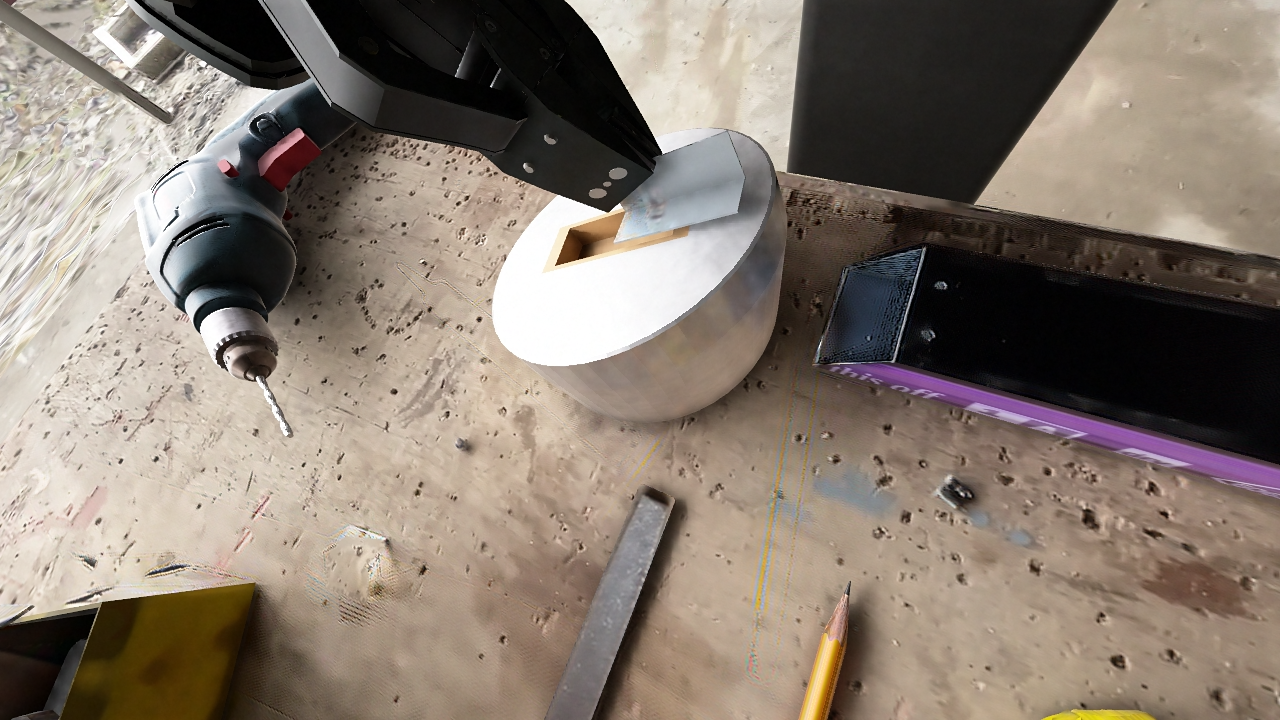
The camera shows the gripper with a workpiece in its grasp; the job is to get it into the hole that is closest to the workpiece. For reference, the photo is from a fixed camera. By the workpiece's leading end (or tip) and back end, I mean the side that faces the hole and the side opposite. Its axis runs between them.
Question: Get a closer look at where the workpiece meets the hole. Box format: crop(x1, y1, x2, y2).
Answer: crop(390, 0, 950, 560)
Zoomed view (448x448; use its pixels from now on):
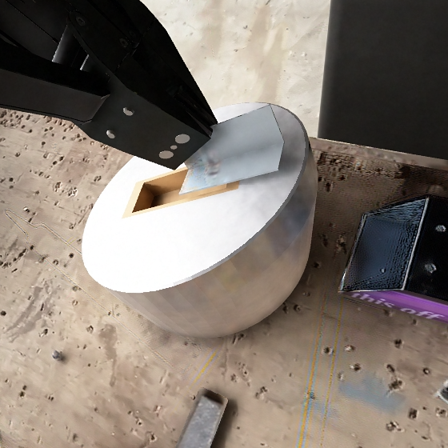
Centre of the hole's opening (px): (180, 185)
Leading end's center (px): (229, 170)
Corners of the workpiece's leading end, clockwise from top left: (189, 170), (284, 141), (278, 170), (179, 195)
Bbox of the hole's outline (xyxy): [131, 154, 233, 213]
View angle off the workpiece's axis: 59.3 degrees
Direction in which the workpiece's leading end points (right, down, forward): [0.49, 0.54, 0.68]
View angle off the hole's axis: 59.7 degrees

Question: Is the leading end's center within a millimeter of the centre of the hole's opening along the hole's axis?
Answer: No
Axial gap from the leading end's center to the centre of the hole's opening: 3.7 mm
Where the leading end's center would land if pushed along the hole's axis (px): (232, 176)
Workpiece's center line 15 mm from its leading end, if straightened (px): (214, 141)

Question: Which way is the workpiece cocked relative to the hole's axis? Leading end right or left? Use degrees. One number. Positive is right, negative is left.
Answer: +1.4

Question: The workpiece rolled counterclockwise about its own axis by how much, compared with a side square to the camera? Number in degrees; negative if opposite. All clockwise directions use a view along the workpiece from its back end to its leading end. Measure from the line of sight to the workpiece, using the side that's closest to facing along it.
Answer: -30.2

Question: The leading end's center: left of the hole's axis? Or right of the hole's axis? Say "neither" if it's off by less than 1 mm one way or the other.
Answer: Right

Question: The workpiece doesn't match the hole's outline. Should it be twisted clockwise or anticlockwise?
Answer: anticlockwise

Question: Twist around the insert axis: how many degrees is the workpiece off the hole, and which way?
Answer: 4.3°, clockwise

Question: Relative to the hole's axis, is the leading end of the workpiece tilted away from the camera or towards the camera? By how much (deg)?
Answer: Towards, 1.9 degrees

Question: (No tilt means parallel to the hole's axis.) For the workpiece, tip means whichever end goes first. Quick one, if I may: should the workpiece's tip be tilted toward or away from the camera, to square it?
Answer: Away

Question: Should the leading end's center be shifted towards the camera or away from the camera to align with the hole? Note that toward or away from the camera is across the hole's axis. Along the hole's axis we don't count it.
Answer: Away

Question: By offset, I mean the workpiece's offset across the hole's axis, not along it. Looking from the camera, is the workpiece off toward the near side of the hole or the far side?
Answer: Near side
